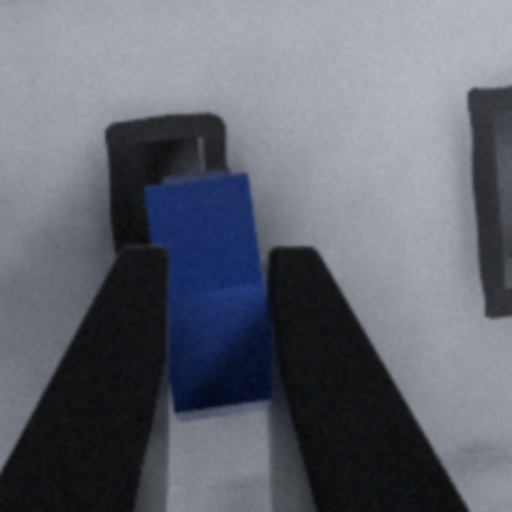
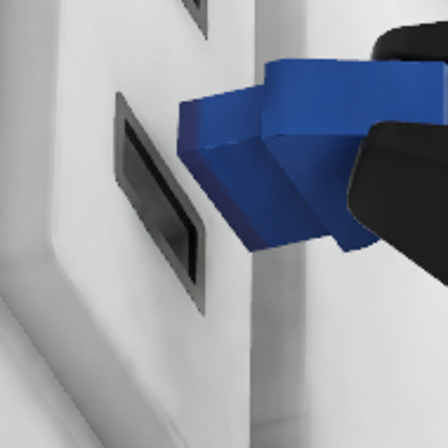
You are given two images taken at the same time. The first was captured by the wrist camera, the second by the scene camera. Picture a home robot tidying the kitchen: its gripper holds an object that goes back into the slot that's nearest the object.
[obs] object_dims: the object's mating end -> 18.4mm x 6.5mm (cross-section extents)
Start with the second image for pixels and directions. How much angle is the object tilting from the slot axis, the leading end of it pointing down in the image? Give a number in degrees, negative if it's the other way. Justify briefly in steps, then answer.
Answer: Leading end at [214, 178]
10 mm back along its center line: [306, 158]
If it were straight, that would be at [307, 155]
The difference has a component of 2.4 px down in the image
At about 10.07 px/mm, that's 2.4 / 10.07 = 0.2 mm
Its back end leans asin(0.2 / 10) = 1° that way, so its leading end points up in the image
Answer: -1
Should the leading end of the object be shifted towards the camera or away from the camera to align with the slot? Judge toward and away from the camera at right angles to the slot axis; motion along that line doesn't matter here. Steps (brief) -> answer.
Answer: The second image: leading end at [214, 178], slot at [160, 202]
The first image: leading end at [211, 265], slot at [174, 236]
Let g be the gap along the axis, d the offset away from the second image's camera, and s the offset downward in the second image
s ≈ -1.1 mm
In the second image it looks 5.8 mm out along the axis: 0.95 g + 0.31 d = 5.8
In the first image it looks 3.5 mm out along the axis: 0.26 g + 0.8 d + 0.55 s = 3.5
Solving: g = 5.0 mm, d = 3.5 mm
Answer: towards
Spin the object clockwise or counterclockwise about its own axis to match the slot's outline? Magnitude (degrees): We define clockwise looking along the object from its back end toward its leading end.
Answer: 4 degrees clockwise
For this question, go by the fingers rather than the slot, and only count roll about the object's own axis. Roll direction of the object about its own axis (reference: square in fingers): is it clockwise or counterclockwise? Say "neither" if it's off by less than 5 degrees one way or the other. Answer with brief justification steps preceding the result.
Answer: Across its leading end, its midline runs from [213, 204] to [215, 152]
Square in the fingers, that would run from [211, 202] to [217, 154]
So it's rolled about 9° counterclockwise
Answer: counterclockwise
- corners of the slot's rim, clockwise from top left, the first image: [127, 142], [203, 135], [220, 328], [144, 336]
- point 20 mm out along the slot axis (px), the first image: [186, 294]
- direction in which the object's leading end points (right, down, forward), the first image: [0.00, -0.04, 1.00]
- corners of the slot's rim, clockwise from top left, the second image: [123, 114], [197, 230], [196, 288], [121, 173]
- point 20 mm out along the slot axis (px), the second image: [348, 157]
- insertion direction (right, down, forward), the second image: [-0.94, 0.22, 0.26]
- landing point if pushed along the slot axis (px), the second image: [168, 189]
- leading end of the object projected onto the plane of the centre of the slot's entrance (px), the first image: [207, 252]
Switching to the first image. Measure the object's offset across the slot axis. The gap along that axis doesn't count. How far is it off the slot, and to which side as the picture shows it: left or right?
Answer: 2.8 mm to the right
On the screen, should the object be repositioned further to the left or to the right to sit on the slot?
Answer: It should be repositioned further to the left.
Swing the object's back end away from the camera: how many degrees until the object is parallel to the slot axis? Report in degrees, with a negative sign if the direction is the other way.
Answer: +2
